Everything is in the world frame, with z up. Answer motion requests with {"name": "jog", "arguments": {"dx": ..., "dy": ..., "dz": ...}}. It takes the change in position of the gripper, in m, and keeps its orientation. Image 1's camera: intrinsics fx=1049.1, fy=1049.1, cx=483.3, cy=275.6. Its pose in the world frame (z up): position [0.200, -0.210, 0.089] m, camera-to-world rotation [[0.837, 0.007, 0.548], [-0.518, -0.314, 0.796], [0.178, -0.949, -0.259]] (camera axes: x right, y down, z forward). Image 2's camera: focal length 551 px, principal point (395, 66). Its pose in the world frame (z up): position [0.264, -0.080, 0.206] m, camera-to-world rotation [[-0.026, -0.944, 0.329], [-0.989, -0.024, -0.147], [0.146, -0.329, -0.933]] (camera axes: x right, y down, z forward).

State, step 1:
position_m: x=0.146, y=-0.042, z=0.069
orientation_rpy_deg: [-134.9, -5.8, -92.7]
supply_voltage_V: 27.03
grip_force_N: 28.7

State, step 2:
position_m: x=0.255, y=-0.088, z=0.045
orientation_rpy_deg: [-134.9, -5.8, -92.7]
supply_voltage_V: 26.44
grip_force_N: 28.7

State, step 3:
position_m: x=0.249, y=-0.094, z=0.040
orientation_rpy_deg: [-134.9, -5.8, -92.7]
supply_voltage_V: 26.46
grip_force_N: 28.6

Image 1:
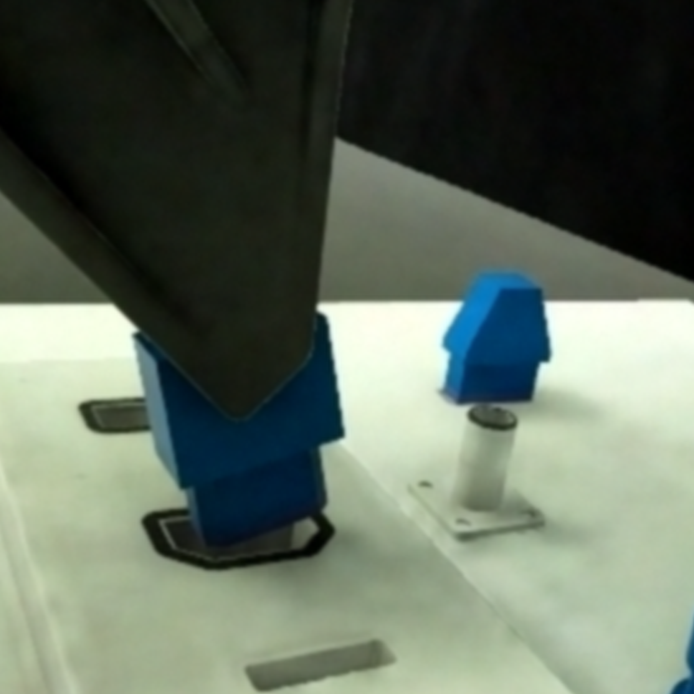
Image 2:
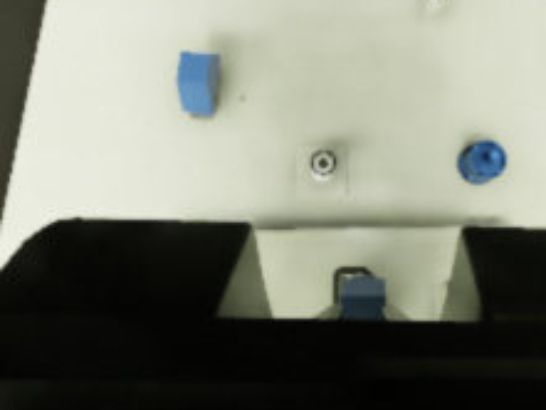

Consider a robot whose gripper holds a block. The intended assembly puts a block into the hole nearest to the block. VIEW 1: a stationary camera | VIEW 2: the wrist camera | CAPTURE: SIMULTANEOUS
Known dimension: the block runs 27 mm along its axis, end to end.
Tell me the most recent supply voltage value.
26.46 V
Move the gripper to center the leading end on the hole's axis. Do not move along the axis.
{"name": "jog", "arguments": {"dx": -0.002, "dy": 0.002, "dz": 0.000}}
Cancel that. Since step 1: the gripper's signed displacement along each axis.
x=0.103, y=-0.052, z=-0.029
